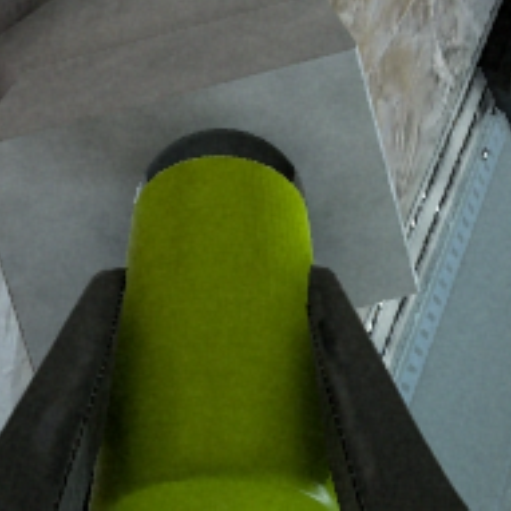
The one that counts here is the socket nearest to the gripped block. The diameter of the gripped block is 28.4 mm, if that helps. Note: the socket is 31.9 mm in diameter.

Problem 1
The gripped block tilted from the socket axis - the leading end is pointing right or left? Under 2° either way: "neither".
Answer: neither

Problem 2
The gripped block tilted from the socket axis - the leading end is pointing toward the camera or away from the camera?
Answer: toward

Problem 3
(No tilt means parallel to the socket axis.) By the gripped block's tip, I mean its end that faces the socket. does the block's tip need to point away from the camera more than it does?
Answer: yes

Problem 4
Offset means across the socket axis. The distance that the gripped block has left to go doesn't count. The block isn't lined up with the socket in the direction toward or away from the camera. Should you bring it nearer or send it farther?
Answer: Farther

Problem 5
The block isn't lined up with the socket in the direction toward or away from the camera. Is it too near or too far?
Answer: Too near

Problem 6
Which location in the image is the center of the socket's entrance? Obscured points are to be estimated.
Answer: [220, 212]

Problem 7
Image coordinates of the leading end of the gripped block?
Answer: [220, 213]

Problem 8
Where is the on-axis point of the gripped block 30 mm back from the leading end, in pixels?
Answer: [218, 449]

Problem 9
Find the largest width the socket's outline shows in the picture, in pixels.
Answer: 173 px

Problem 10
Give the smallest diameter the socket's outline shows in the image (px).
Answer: 165 px

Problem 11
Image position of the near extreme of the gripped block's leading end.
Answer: [218, 151]

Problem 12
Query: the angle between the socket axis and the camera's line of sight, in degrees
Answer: 34°

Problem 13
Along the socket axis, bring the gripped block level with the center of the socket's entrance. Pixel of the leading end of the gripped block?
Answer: [219, 174]
